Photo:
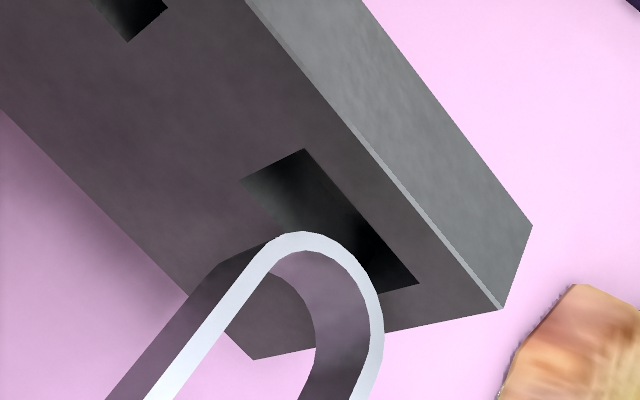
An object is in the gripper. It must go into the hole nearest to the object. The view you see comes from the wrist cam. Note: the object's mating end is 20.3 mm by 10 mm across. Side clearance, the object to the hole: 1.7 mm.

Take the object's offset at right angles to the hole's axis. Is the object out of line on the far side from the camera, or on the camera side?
On the camera side, 3 mm.
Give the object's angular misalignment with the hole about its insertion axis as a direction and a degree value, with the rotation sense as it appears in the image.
anticlockwise 2 deg
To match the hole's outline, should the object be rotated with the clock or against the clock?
with
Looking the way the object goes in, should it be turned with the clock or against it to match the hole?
With it
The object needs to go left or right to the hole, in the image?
Left
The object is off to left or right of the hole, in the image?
Right
